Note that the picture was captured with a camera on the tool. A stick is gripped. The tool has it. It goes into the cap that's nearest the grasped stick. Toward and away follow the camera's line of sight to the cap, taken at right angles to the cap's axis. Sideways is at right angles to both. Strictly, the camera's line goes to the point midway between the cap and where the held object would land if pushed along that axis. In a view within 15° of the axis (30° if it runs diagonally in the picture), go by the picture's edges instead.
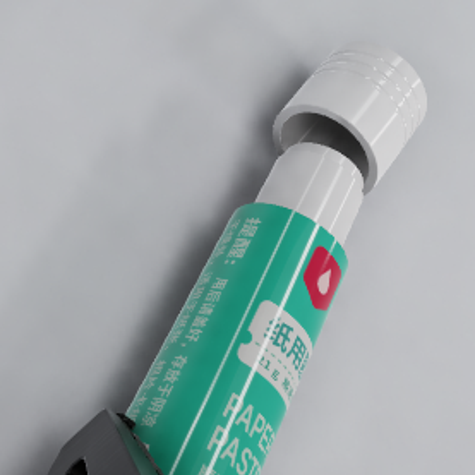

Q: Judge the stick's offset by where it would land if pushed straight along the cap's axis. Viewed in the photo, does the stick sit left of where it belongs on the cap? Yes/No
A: No
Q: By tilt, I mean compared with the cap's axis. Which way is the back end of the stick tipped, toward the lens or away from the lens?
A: Away from the lens
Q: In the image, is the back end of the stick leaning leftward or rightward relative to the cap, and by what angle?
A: Rightward, 10°
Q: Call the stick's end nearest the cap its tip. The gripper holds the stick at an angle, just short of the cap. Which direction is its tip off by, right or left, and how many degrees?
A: Left, 10 degrees
